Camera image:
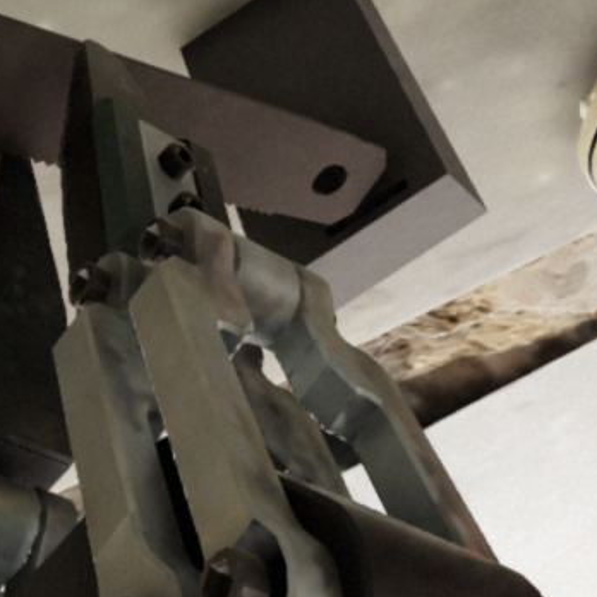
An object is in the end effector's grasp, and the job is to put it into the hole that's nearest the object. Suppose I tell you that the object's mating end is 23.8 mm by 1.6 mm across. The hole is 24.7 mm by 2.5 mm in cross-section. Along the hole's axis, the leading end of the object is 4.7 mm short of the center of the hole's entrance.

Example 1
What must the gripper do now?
Tilt the object's rear end 10 deg to the right and 8 deg toward the top of the picture, pivoting on its leading end. Turn it 14 deg clockwise, as seen from its rear end. Move the object 3 mm to the left and 3 mm toward the bottom of the picture. Then guide it straight in.
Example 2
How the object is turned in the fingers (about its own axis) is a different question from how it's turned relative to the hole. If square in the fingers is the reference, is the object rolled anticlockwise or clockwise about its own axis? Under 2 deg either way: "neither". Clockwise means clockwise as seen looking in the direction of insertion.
Anticlockwise
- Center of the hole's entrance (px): (365, 209)
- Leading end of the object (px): (367, 188)
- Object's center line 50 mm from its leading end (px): (242, 154)
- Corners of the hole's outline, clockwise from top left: (323, 231), (404, 178), (408, 186), (327, 240)
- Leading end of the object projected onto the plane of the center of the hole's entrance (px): (374, 194)
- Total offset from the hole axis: 4 mm
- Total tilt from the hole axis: 13 deg
